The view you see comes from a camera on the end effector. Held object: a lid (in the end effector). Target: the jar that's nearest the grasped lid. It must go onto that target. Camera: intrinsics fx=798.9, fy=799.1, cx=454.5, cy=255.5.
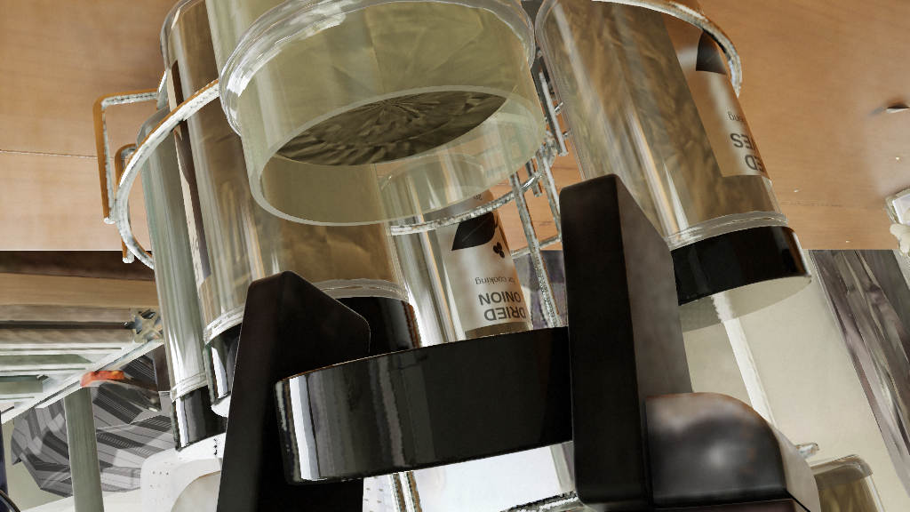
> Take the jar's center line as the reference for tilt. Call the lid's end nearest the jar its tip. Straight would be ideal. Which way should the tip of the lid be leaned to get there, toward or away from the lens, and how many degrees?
Away from the lens, 6°
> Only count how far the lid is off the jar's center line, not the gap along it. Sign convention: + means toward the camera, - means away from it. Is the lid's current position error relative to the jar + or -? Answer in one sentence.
The error is -.
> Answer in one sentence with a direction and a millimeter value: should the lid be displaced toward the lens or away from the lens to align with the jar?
It should be displaced 5 mm toward the lens.
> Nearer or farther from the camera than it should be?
farther
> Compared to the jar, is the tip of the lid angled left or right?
Right.
